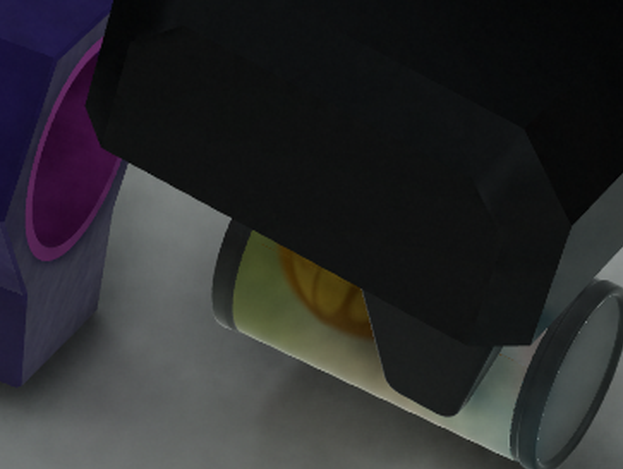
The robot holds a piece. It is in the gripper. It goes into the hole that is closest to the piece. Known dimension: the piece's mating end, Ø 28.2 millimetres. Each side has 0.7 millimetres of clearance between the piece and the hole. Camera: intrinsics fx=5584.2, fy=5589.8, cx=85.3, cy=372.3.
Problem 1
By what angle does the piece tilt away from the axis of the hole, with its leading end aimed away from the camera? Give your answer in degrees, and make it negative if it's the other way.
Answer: +1
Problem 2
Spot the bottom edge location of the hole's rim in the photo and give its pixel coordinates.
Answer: [45, 247]
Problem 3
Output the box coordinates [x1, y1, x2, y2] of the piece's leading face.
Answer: [209, 139, 310, 325]
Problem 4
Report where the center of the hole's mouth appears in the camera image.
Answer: [83, 146]
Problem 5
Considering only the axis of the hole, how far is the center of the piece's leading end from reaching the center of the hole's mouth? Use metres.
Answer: 0.023 m
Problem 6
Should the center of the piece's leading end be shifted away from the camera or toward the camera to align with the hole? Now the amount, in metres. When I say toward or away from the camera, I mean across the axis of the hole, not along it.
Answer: Toward, 0.017 m
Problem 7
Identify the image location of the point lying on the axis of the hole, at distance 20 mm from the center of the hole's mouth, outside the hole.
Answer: [212, 194]
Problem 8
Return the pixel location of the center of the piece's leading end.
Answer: [260, 232]
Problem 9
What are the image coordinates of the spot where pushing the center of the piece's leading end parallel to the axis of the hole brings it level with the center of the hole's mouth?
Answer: [115, 178]
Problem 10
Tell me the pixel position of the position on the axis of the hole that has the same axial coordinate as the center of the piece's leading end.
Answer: [231, 201]
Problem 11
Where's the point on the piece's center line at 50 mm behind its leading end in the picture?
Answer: [578, 373]
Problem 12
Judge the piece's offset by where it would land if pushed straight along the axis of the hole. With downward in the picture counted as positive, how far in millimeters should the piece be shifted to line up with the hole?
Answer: -3 mm
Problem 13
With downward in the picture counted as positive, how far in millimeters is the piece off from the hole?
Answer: +3 mm
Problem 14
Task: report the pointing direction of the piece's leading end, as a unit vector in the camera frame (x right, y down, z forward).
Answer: [-0.85, -0.39, 0.35]
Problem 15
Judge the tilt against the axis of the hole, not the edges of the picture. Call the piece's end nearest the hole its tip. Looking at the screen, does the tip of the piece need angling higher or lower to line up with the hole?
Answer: Lower
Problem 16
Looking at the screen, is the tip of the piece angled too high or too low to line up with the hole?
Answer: Too high
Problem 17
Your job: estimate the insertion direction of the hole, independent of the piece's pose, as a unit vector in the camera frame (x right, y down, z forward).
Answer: [-0.88, -0.34, 0.33]
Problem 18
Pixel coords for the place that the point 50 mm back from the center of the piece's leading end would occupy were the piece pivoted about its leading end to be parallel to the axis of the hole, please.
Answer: [588, 354]
